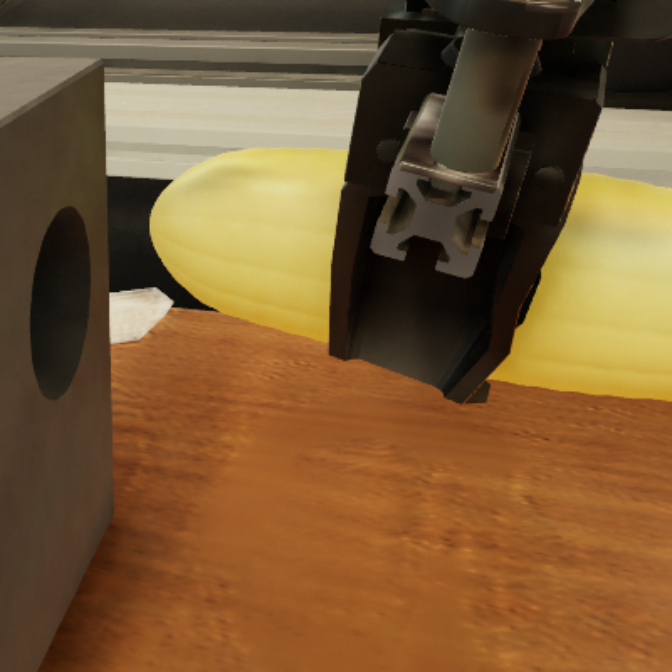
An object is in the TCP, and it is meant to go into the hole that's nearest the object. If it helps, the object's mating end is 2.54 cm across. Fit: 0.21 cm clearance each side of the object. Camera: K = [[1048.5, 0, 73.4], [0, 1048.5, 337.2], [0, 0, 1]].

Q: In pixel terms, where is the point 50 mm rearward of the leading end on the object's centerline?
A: (475, 266)

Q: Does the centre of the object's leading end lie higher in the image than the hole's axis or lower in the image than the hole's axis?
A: higher

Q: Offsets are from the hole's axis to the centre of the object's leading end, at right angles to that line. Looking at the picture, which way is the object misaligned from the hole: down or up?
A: Up

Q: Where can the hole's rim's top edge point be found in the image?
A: (70, 204)

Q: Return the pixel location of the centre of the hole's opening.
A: (63, 303)

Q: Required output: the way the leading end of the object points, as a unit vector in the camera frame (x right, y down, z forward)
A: [-0.93, -0.18, 0.33]

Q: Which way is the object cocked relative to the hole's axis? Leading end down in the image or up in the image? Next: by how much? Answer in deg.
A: up, 5 degrees

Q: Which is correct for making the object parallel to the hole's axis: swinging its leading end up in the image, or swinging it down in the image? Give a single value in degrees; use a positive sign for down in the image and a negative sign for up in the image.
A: 5

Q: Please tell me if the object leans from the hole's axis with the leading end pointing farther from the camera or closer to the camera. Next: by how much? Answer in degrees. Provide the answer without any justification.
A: farther, 3 degrees

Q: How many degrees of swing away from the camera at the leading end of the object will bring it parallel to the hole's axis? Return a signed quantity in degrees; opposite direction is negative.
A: -3

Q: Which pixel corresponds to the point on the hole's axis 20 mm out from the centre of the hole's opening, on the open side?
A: (193, 314)

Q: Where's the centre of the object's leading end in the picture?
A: (151, 218)

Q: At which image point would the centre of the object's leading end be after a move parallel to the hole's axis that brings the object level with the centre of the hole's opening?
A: (98, 214)

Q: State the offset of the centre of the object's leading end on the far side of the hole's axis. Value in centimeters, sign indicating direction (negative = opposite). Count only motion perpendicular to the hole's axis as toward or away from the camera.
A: 1.6
